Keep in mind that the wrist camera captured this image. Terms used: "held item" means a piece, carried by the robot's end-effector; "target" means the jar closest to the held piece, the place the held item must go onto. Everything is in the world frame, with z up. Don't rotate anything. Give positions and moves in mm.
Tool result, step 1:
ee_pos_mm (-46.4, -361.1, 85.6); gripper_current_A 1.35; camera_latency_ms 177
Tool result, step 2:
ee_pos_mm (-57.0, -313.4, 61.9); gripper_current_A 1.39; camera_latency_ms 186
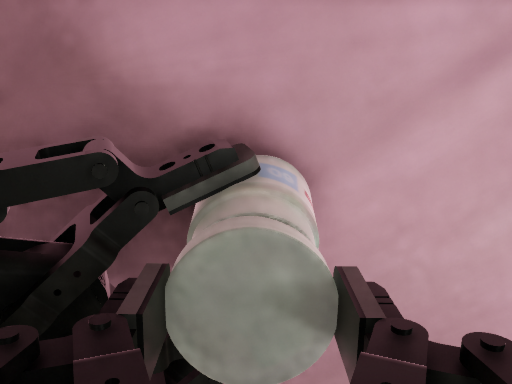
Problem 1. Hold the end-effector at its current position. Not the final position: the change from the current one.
(0.0, 0.0, 0.0)
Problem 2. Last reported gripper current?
1.39 A
